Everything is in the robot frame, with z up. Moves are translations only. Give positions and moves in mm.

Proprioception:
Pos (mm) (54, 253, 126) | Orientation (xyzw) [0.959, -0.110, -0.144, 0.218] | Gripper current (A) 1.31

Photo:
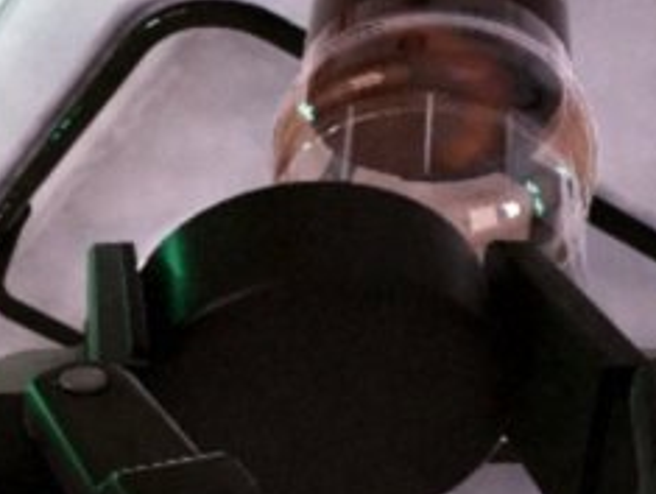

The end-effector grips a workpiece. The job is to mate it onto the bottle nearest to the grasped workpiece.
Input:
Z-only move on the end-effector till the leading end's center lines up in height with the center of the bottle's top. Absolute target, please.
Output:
(54, 253, 115)
